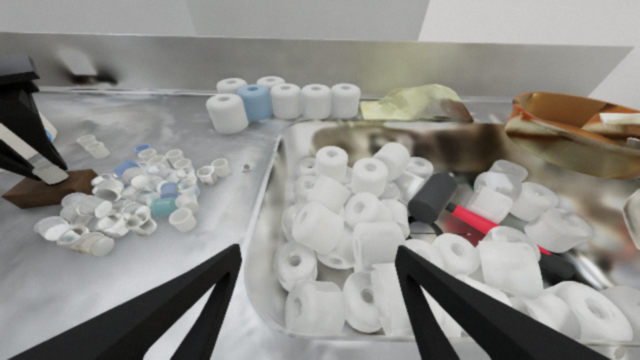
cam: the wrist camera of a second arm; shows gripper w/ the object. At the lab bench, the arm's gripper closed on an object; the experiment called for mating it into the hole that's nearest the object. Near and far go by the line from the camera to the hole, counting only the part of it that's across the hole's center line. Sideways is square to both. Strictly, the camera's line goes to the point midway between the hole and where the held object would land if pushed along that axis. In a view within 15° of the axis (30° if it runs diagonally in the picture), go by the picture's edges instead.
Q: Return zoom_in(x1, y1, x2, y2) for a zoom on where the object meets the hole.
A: zoom_in(20, 130, 120, 230)
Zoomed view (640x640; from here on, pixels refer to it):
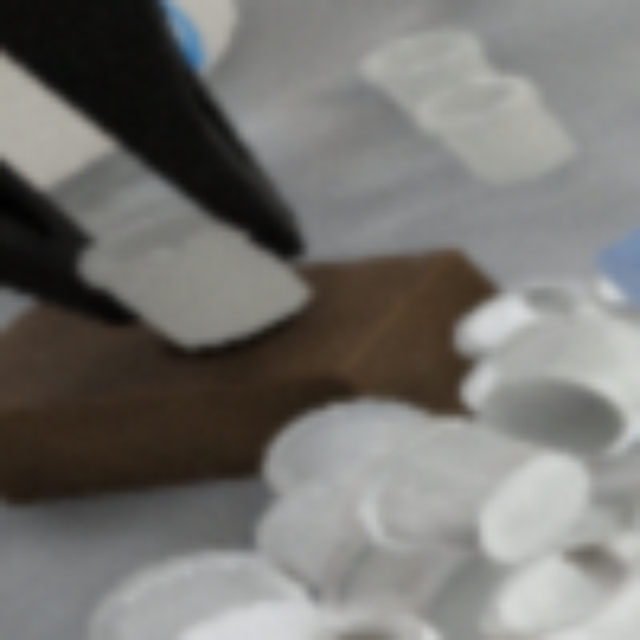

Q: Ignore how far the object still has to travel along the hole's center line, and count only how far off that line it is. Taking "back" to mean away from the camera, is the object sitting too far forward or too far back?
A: too far forward

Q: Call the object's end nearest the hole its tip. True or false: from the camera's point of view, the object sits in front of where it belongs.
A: True

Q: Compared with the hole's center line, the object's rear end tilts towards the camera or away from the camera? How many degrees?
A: Away, 7 degrees
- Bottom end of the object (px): (246, 317)
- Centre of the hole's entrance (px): (238, 323)
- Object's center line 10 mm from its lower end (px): (192, 271)
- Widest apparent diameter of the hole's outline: 152 px
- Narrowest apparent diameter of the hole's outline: 50 px
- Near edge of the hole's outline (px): (260, 341)
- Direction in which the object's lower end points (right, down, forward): [0.08, 0.78, 0.63]
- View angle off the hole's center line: 64 degrees
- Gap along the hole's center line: 2.4 mm
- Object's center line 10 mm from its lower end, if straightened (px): (192, 274)
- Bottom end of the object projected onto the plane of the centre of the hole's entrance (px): (259, 327)
